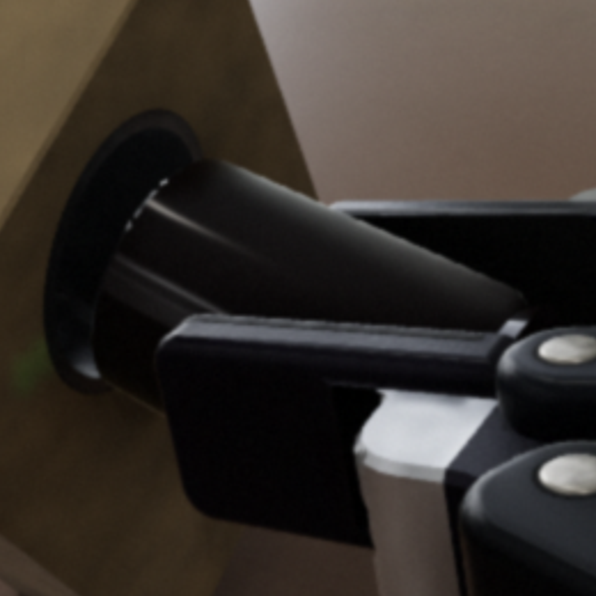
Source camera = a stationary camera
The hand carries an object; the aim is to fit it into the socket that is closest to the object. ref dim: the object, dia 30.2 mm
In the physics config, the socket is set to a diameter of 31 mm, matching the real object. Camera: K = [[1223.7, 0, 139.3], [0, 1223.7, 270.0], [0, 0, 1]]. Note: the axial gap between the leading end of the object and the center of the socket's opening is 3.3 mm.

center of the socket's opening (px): [132, 254]
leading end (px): [165, 272]
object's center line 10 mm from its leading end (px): [233, 306]
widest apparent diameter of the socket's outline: 259 px
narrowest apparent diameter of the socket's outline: 126 px
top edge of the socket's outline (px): [171, 130]
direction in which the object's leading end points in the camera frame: [-0.79, -0.40, 0.46]
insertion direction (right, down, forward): [-0.84, -0.27, 0.48]
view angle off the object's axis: 63.9 degrees
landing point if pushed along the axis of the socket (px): [142, 264]
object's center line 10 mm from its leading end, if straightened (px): [237, 295]
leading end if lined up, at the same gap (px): [155, 261]

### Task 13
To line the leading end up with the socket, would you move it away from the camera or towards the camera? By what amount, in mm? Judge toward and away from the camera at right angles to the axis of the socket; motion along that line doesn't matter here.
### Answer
3.2 mm towards

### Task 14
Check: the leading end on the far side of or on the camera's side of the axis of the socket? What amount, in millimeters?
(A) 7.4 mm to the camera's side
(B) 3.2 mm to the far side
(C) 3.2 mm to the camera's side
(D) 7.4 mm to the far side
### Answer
B

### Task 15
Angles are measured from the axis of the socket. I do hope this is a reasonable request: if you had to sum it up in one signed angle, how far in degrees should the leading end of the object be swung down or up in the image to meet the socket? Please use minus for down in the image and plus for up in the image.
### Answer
-8.1°

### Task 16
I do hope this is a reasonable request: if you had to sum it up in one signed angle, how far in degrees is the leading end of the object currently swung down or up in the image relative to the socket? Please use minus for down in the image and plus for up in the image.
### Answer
+8.1°
